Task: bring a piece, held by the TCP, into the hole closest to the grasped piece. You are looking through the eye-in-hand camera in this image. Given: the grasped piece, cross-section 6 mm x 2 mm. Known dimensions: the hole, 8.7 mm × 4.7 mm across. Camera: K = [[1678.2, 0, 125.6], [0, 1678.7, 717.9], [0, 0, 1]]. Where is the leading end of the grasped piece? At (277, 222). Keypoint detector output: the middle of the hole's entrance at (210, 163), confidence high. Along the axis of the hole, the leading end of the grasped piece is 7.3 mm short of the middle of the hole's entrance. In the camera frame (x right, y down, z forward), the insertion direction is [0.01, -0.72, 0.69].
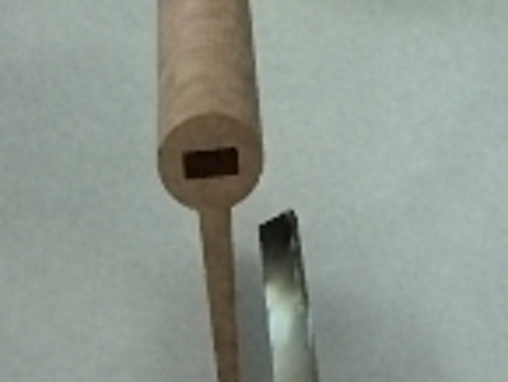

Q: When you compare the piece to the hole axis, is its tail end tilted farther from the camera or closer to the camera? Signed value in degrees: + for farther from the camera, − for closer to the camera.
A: 0
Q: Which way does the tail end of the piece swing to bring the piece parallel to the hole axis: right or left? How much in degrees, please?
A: left, 1°
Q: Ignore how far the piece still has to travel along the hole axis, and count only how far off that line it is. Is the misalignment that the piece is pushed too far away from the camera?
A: Yes
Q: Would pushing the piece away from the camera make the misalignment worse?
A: Yes
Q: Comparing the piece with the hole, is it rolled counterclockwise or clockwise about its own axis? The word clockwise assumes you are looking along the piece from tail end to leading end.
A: counterclockwise
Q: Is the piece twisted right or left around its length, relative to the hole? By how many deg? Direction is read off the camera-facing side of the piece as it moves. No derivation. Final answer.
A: left, 26°
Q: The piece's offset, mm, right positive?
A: 9.7 mm
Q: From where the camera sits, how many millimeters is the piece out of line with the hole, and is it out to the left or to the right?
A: 9.7 mm, to the right
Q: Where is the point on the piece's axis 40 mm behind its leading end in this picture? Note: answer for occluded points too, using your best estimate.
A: (295, 370)
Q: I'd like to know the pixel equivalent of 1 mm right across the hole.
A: 6.4
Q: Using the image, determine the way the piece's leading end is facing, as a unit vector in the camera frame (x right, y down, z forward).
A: [0.00, -0.72, 0.69]
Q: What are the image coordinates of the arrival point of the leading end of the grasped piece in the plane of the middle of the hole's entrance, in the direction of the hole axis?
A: (275, 198)
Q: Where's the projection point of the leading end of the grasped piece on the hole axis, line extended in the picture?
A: (211, 187)
